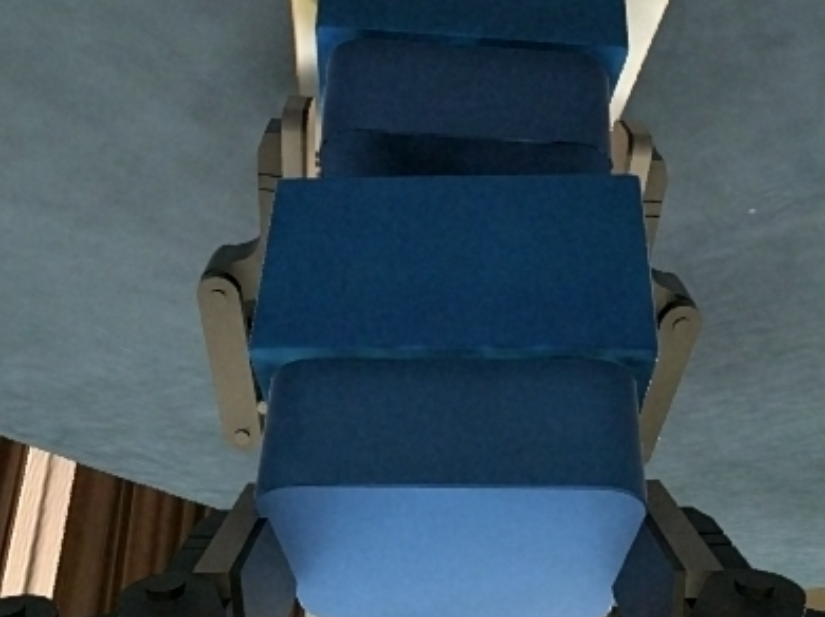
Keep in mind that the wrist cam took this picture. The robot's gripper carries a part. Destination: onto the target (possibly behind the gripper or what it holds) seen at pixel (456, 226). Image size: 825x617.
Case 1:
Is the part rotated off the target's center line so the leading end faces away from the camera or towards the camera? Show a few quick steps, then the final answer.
If it were straight, the part would be seen about 59° from end-on
It's seen about 50° from end-on
Its tail end leans 59 - 50 = 9° towards the camera, so its leading end points away from the camera
Final answer: away
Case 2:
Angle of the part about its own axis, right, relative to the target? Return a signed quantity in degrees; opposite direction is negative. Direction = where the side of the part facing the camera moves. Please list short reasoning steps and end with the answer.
Across its leading end, its midline runs from (303, 296) to (616, 295)
Matched to the target, that would run from (302, 285) to (613, 306)
So it's rolled about 6° left
Final answer: -6
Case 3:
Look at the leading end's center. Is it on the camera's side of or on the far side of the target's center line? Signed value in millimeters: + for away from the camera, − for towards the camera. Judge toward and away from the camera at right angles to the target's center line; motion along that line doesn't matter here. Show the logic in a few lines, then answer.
Leading end at (458, 296), target at (456, 226)
Gap along the axis ≈ 23.0 mm
Pushed straight on, it lands at (460, 202)
Its miss has a component of 25.0 px towards the camera
Scale that way ≈ 2.76 px/mm
Offset = 25.0 / 2.76 = 9.1 mm
Final answer: -9.1
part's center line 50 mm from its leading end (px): (453, 517)
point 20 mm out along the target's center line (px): (455, 305)
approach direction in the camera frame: [0.03, -0.94, 0.35]
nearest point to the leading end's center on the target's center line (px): (455, 317)
